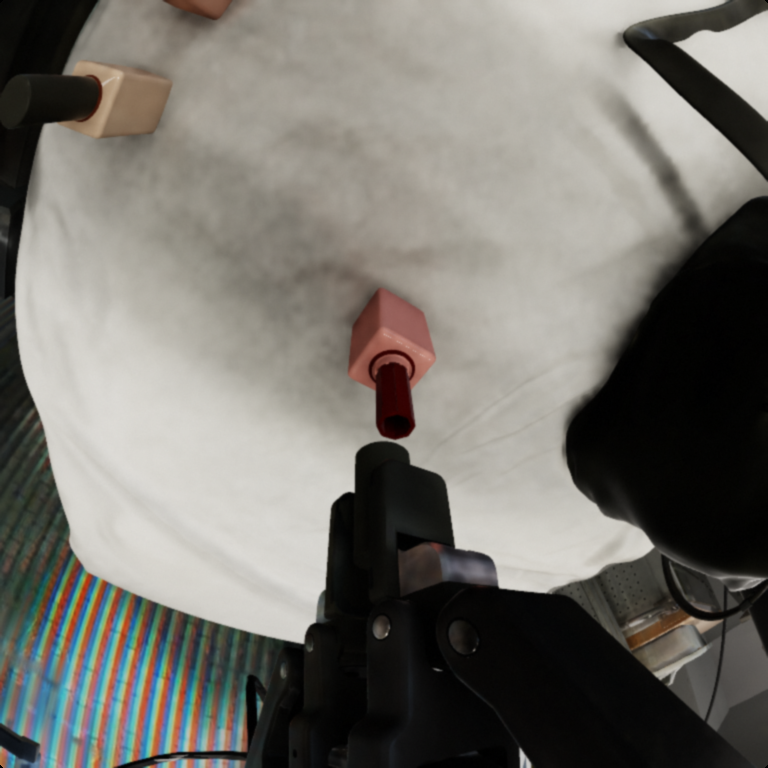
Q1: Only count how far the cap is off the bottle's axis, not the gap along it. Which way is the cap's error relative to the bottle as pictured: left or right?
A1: Left
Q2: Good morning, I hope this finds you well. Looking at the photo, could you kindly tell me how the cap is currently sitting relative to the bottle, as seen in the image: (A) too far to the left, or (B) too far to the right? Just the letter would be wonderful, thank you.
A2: A
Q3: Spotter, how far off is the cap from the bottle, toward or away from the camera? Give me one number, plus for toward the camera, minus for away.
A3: -4.0 mm
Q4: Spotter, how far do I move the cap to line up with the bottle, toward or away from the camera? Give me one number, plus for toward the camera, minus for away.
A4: +4.0 mm
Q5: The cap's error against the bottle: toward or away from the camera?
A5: Away
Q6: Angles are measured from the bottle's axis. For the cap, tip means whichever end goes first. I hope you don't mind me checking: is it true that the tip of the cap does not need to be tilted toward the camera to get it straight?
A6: Yes
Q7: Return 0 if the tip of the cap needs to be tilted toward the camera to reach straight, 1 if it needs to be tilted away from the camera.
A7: 1
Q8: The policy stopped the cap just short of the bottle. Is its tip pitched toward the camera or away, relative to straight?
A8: Its tip is pitched toward the camera.
